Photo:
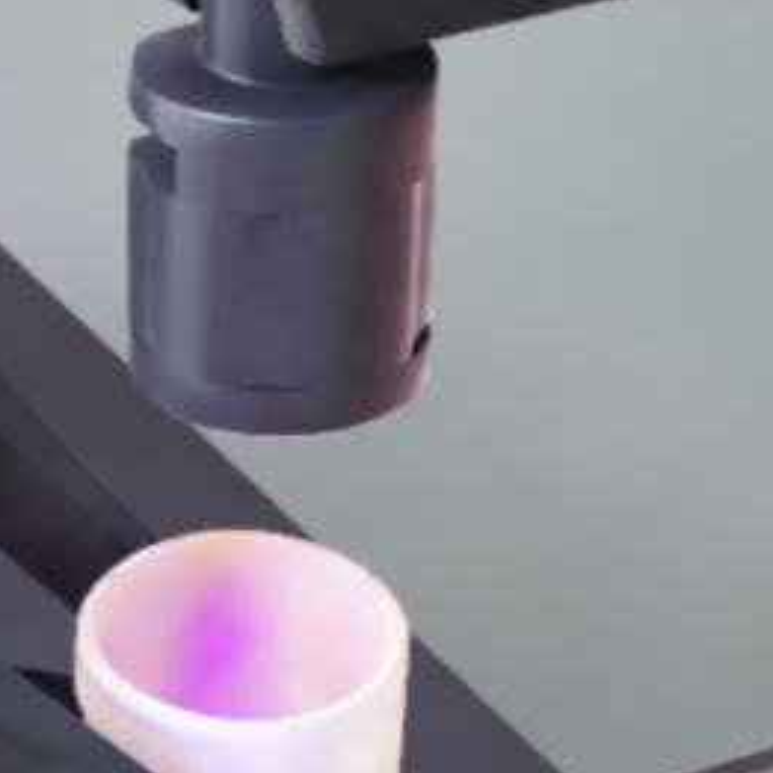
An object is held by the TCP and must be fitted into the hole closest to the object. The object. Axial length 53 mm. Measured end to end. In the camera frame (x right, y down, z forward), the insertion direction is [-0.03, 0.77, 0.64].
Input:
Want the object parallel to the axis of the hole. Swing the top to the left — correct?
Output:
No
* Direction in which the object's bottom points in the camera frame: [0.00, 0.85, 0.53]
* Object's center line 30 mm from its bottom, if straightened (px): (294, 89)
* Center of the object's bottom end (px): (278, 372)

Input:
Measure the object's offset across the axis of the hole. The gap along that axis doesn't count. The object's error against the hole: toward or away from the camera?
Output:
Away

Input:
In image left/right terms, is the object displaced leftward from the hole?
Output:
No

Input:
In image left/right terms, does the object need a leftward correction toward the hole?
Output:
Yes
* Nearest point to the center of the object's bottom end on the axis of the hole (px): (256, 379)
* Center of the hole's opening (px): (243, 626)
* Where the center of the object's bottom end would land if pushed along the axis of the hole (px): (265, 620)

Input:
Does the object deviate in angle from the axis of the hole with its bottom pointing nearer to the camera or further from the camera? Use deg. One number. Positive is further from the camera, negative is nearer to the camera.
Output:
-7.6

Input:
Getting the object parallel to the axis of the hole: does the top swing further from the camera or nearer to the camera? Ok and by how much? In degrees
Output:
Nearer, 7.6°
